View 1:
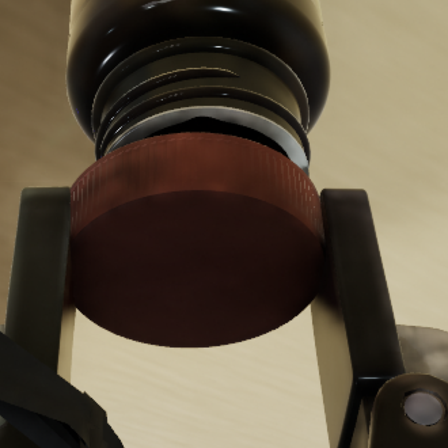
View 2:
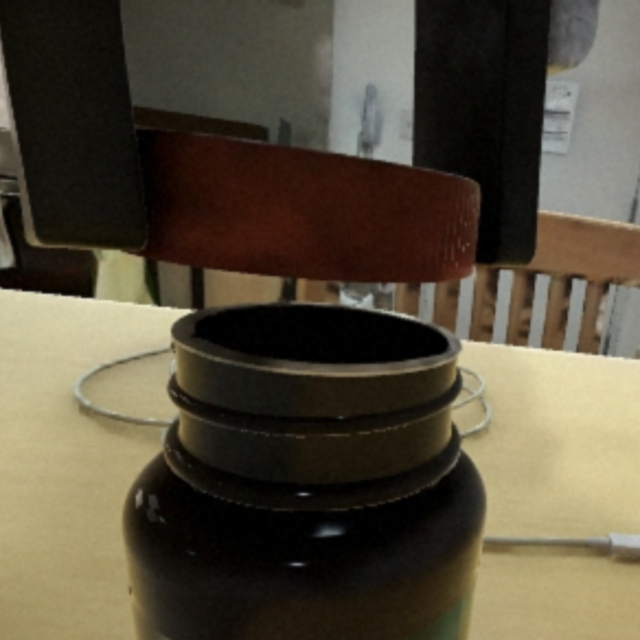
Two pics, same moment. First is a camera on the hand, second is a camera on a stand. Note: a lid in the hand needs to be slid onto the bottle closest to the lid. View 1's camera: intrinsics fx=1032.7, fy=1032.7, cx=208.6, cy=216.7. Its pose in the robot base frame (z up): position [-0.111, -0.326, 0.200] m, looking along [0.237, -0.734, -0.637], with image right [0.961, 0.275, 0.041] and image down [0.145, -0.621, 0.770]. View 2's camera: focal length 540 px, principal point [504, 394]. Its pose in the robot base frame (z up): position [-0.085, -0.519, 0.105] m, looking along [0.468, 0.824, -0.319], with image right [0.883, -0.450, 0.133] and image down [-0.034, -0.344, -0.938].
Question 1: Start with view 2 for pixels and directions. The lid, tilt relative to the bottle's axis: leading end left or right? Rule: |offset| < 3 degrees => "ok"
ok
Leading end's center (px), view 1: [192, 222]
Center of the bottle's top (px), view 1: [203, 184]
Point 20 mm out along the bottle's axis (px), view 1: [208, 283]
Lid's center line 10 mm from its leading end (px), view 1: [193, 273]
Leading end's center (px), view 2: [307, 253]
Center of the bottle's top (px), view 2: [328, 328]
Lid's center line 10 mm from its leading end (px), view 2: [308, 166]
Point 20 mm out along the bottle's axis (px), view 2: [332, 162]
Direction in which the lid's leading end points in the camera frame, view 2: [-0.13, 0.94, 0.32]
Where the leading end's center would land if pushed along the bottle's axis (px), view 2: [306, 326]
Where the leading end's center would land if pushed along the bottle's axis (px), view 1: [190, 179]

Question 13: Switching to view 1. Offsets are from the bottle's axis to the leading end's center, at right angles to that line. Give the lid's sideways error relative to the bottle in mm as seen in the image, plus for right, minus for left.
-2 mm
